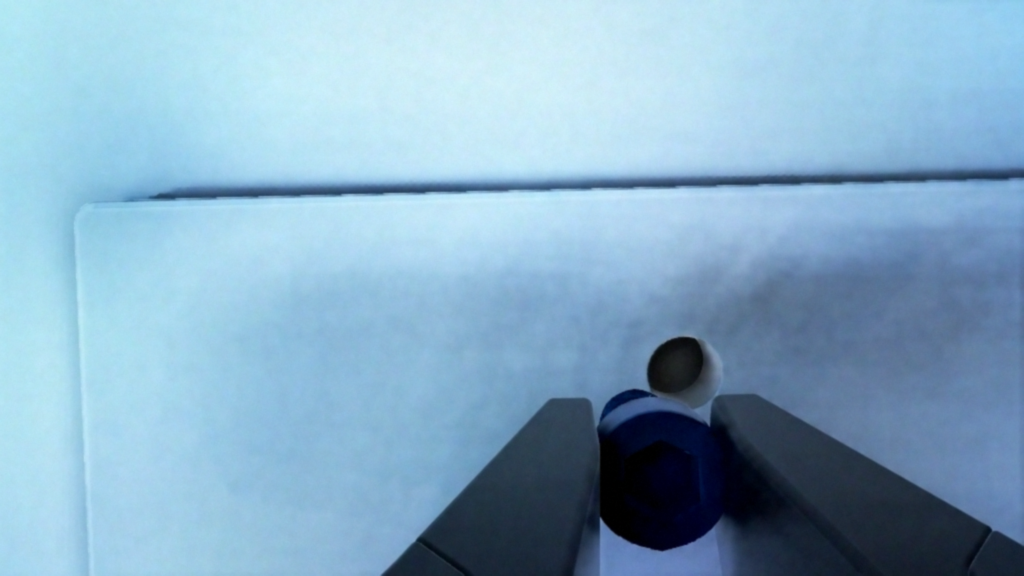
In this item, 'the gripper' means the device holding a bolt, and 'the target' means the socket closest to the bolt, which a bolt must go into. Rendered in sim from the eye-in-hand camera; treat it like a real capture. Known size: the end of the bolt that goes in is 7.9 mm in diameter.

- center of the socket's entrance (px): [684, 373]
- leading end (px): [634, 424]
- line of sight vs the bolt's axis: 11 degrees
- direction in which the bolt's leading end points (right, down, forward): [0.02, -0.06, 1.00]
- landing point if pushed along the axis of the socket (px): [623, 404]
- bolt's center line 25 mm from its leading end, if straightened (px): [662, 472]
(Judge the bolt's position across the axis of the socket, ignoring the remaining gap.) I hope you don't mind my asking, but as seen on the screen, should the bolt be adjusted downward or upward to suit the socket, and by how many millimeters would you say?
Upward, 3.8 mm
